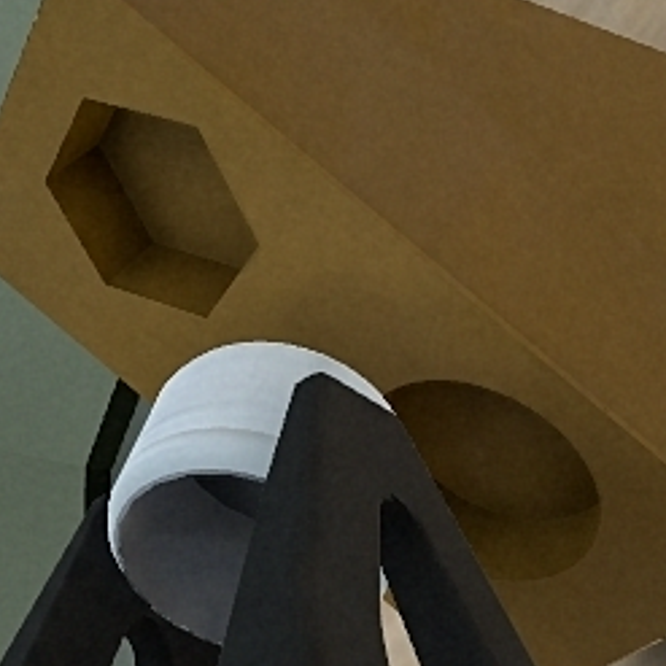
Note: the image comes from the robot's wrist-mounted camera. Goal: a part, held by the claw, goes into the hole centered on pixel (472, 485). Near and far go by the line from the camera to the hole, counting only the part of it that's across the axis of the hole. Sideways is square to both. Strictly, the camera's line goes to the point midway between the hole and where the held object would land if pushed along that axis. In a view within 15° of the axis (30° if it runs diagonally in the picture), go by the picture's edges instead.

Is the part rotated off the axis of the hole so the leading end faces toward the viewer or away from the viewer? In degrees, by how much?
6 deg away

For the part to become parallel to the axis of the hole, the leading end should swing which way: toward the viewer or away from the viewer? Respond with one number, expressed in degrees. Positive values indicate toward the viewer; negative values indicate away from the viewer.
6

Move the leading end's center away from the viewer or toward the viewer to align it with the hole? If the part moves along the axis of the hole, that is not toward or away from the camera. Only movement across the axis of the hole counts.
Away

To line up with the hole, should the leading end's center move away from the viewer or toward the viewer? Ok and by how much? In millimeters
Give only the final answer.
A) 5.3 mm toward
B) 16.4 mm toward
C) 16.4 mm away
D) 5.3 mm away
D
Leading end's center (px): (283, 438)
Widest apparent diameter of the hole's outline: 262 px
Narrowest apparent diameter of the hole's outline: 177 px
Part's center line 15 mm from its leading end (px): (254, 524)
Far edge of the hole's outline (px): (422, 550)
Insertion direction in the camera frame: [0.45, -0.53, 0.72]
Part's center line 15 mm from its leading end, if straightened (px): (222, 517)
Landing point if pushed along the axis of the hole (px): (338, 365)
